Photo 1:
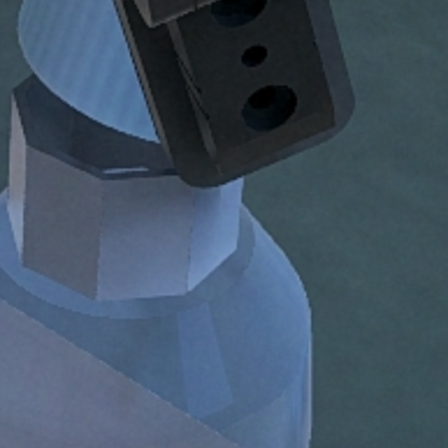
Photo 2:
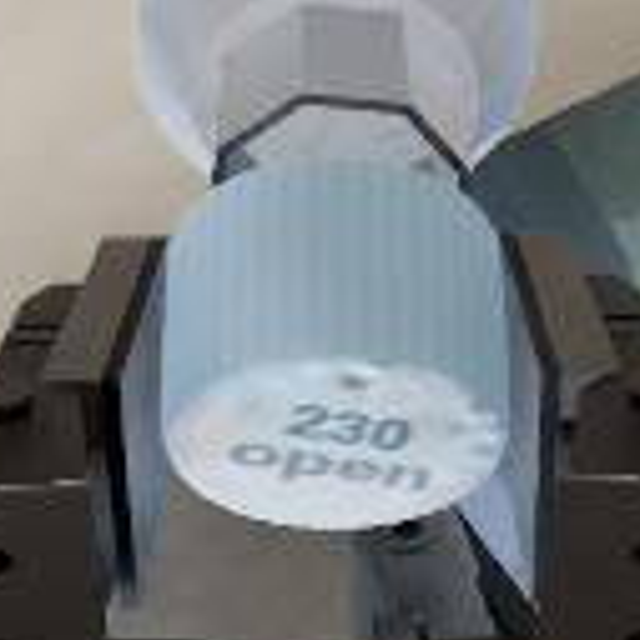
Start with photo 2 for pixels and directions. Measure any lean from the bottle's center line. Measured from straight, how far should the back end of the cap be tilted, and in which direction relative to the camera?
13°, toward the camera
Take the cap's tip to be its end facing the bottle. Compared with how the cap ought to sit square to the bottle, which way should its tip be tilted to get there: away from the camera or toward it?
Away from the camera
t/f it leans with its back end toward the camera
false
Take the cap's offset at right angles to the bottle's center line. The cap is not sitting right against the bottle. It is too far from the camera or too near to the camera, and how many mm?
Too far from the camera, by 2.5 mm.
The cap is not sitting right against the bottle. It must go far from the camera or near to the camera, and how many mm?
Near to the camera, by 2.5 mm.
